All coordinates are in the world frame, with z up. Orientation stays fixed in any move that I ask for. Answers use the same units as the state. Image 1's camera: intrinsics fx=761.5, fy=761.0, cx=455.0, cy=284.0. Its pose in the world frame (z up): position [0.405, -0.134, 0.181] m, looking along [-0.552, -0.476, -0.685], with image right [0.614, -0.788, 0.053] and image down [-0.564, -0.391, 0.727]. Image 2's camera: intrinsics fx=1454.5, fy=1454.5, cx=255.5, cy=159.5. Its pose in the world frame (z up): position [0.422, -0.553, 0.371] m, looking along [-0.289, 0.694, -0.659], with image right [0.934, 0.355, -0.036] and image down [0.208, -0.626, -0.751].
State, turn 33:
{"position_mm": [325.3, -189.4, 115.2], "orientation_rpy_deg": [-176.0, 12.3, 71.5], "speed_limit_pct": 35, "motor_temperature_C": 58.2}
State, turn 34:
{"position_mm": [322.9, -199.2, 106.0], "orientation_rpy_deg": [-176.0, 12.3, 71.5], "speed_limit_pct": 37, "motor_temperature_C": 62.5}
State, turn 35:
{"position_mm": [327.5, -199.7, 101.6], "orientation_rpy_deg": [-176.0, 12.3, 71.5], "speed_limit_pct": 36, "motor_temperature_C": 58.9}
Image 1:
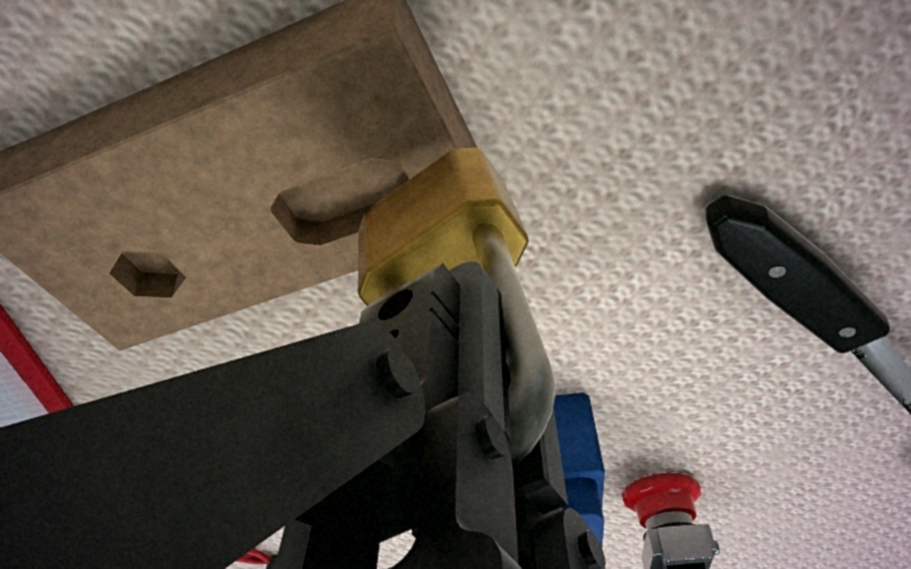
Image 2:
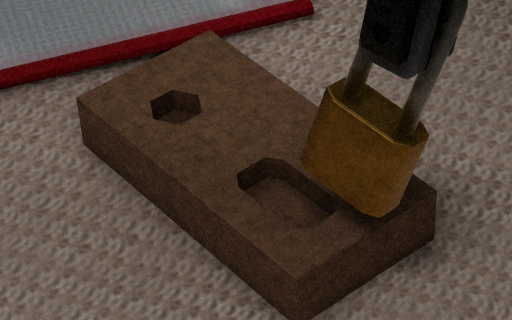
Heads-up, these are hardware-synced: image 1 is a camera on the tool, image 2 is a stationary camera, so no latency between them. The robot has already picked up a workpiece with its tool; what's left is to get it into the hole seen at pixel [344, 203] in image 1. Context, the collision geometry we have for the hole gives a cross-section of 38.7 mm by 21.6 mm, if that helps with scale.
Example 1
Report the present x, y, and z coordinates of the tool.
[327.5, -199.7, 101.6]
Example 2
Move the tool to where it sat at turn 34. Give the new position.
[322.9, -199.2, 106.0]
